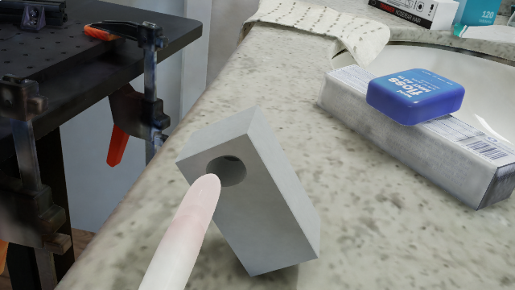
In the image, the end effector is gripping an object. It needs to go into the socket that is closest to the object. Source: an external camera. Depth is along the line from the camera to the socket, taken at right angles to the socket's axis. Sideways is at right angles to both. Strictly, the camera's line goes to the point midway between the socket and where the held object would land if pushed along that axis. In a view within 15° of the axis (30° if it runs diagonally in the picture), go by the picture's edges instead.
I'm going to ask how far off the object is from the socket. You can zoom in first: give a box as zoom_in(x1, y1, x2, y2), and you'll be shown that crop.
zoom_in(140, 150, 280, 290)
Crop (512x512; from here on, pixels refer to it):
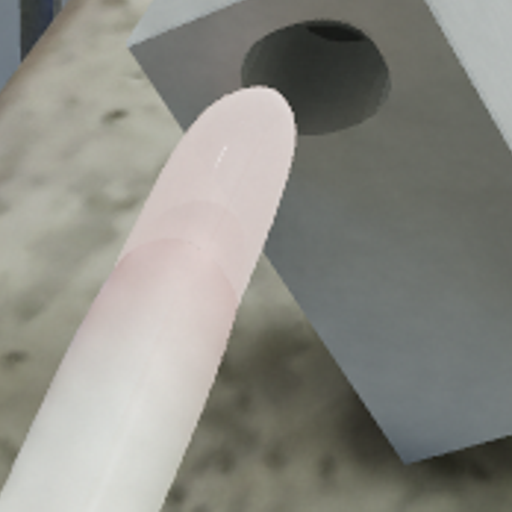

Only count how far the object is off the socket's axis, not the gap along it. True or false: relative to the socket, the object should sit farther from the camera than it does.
False

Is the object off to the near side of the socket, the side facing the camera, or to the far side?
far

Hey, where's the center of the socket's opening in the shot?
[315, 78]

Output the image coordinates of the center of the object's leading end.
[256, 107]

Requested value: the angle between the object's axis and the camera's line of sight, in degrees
37 deg

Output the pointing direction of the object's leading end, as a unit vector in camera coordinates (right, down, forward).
[0.16, -0.49, 0.86]

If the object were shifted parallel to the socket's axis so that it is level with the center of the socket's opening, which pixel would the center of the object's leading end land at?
[256, 106]
